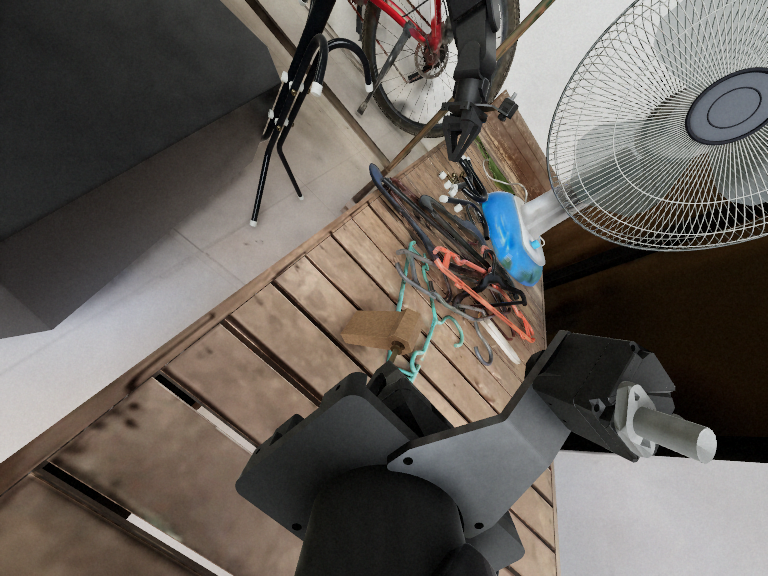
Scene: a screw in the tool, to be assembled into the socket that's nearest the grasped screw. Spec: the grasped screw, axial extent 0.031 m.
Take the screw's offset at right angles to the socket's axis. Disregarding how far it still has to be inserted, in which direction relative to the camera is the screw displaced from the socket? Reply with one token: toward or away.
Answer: toward

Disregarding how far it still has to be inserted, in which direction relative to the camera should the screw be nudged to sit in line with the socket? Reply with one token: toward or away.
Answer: away

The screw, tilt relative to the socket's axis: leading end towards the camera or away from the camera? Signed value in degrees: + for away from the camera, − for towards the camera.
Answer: 5
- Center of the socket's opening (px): x=398, y=345
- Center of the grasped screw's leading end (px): x=397, y=347
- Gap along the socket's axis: 4.6 mm
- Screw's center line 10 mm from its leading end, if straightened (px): x=392, y=357
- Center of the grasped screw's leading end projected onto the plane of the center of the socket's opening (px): x=399, y=343
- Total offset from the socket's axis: 3.1 mm
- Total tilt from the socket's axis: 5 degrees
